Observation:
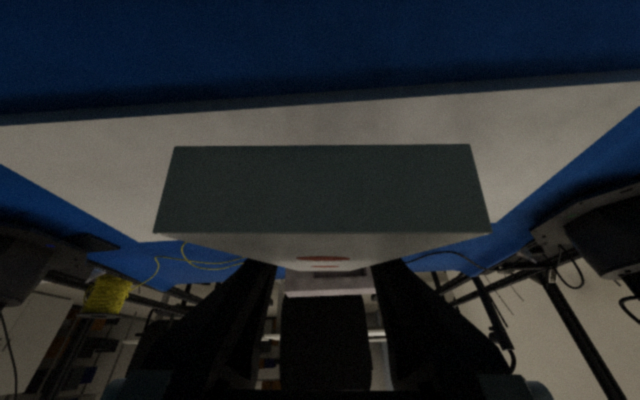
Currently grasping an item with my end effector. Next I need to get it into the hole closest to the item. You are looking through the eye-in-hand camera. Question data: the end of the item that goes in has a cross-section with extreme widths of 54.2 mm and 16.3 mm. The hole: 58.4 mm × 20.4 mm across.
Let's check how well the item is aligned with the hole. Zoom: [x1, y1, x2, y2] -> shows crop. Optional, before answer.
[220, 80, 440, 300]
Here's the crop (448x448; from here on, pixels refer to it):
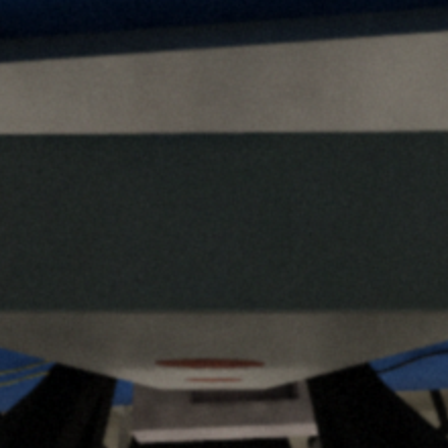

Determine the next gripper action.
Tilt the item's tail end 15° further from the camera, pivoting on its leading end. Twist it 2° anticlockwise, as seen from its tail end. Shift the item 16.5 mm to the right and 2.7 mm nearer to the camera. Then slide it straight in.

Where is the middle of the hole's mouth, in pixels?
(242, 382)

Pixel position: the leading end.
(212, 373)

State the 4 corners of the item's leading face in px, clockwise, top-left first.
(162, 358), (262, 358), (263, 389), (161, 389)

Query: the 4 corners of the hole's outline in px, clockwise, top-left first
(188, 366), (294, 361), (299, 399), (188, 403)

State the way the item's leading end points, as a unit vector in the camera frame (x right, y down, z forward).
[0.02, 0.33, 0.94]

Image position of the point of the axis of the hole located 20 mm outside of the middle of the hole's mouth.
(244, 369)

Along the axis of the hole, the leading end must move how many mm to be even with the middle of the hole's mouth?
Can't tell exactly at this size: about 0 to 17 mm. A closer look would settle it.

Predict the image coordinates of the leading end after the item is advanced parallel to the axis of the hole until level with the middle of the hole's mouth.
(212, 376)
